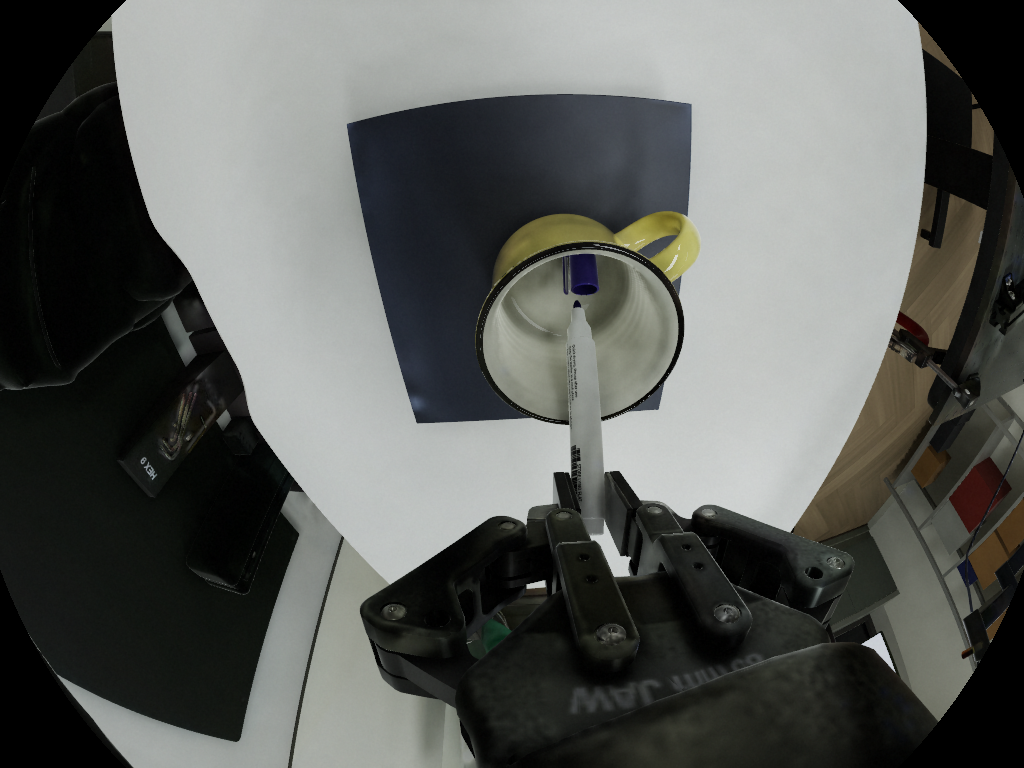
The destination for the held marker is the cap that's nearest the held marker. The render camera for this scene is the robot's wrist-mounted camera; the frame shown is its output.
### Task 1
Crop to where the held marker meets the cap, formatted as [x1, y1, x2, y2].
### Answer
[530, 260, 630, 360]
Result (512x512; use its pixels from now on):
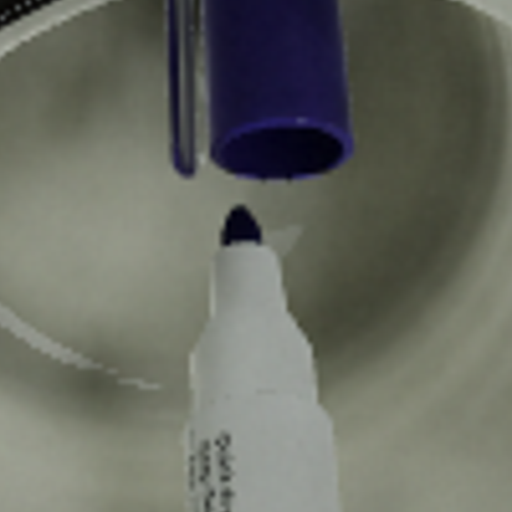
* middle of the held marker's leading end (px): (238, 207)
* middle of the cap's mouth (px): (282, 152)
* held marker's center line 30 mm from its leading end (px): (258, 445)
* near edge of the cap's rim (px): (281, 125)
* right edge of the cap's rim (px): (344, 149)
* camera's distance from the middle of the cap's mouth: 20.8 cm
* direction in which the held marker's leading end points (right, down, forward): [0.03, -0.90, 0.44]
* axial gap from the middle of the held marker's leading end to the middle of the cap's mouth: 4.9 mm
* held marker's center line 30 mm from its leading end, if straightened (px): (252, 476)
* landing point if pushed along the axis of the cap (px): (236, 166)
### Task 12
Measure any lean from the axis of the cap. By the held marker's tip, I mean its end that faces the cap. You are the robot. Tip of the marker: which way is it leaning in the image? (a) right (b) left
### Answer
b
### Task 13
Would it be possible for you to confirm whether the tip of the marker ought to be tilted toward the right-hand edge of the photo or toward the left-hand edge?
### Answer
It ought to be tilted toward the right-hand edge.
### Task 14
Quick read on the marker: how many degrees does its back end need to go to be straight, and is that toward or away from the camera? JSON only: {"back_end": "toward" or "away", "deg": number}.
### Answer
{"back_end": "away", "deg": 15}
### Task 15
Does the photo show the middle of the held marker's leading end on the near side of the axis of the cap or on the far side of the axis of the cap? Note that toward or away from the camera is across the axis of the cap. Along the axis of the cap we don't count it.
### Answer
far side
